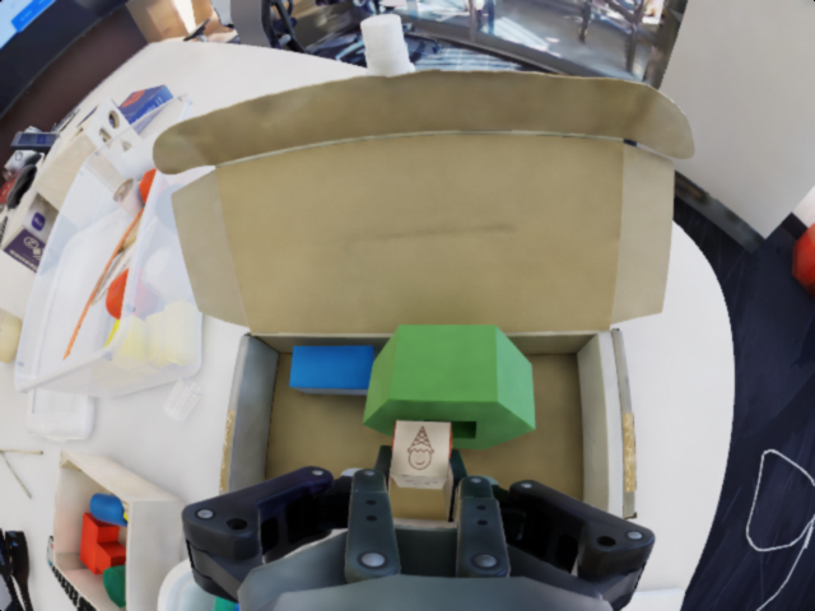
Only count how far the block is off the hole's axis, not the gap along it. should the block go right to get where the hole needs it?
yes
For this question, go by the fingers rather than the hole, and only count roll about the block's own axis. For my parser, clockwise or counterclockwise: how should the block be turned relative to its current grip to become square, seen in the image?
clockwise
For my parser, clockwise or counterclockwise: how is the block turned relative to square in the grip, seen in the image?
counterclockwise
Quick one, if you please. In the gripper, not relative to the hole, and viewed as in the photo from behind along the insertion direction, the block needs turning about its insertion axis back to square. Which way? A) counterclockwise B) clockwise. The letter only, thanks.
B
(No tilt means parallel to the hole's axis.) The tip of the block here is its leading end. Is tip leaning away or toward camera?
away
